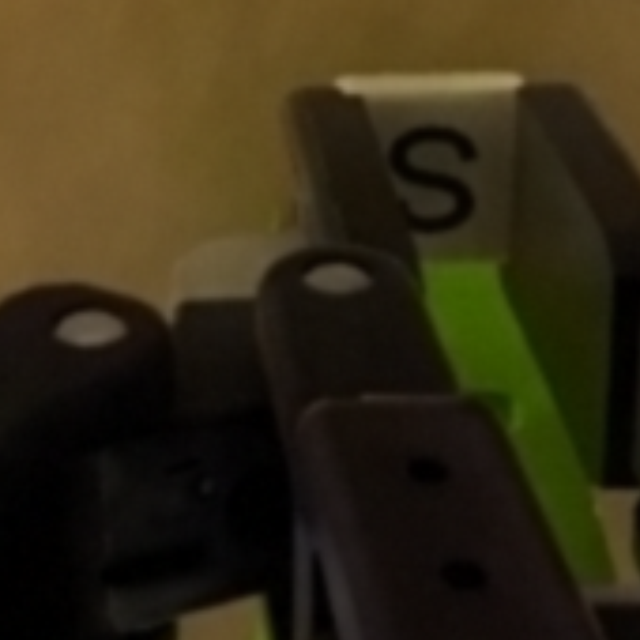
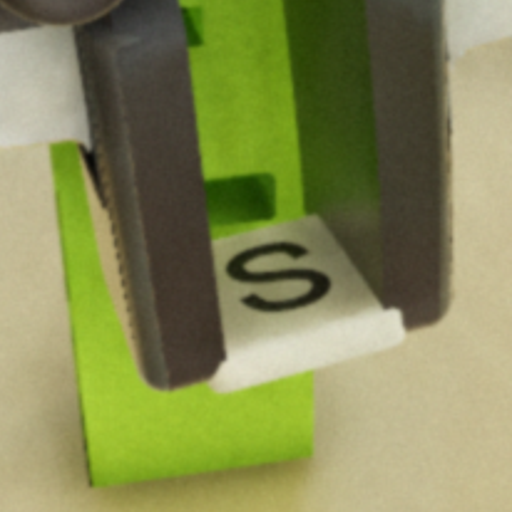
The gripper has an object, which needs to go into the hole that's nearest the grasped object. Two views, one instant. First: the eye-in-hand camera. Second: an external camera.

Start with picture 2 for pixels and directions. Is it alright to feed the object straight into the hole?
No. Tilt the object's rear end 4° to the left, pivoting on its leading end. Roll it 6° clockwise, as seen from its rear end. Shift the object 4.5 mm to the left and 4.9 mm further from the camera. Then guide it straight in.

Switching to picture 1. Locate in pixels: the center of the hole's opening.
[422, 401]

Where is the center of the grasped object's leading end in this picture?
[423, 256]

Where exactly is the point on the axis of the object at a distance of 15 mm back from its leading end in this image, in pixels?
[430, 117]

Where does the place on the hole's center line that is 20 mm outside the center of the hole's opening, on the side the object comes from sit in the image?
[447, 234]

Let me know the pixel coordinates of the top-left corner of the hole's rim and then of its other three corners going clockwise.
[324, 374], [516, 394], [524, 430], [326, 409]

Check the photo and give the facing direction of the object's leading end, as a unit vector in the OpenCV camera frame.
[0.01, 0.95, 0.31]

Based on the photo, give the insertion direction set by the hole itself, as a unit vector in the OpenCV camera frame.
[-0.07, 0.94, 0.32]

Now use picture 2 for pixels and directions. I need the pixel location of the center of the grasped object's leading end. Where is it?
[250, 246]

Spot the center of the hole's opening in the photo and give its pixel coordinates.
[191, 205]

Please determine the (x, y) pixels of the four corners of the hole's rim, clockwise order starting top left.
[103, 191], [275, 171], [276, 219], [107, 239]

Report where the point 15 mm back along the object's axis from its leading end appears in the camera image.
[297, 328]

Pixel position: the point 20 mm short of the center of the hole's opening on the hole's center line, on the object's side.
[222, 296]

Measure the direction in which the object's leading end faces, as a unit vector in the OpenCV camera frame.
[-0.23, -0.48, 0.84]

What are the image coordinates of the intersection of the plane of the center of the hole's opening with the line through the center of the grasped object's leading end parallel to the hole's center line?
[214, 159]

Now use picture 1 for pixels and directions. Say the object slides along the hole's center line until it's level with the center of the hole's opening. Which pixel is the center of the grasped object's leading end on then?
[398, 431]
